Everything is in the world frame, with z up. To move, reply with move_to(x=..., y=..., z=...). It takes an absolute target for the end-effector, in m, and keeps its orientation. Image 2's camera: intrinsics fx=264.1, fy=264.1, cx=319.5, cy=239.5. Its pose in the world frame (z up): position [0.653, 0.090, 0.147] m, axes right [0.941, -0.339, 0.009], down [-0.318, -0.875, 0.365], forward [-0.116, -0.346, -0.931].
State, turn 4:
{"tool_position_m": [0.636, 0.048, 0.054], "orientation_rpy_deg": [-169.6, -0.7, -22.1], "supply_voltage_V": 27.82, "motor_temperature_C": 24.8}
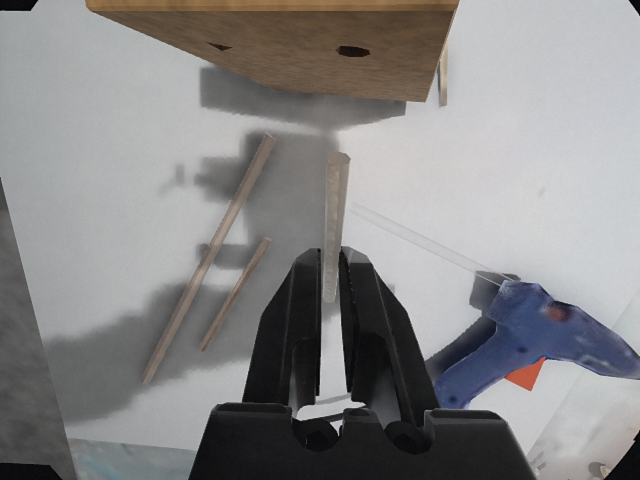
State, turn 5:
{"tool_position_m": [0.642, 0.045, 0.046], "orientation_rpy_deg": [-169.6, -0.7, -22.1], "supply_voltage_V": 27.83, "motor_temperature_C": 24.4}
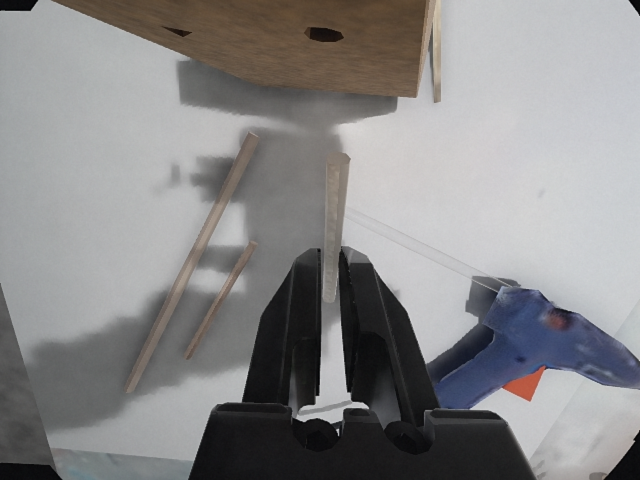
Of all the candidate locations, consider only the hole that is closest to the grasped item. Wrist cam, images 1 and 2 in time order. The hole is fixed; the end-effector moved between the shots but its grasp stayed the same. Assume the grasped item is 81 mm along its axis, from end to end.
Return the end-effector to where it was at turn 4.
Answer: move_to(x=0.636, y=0.048, z=0.054)
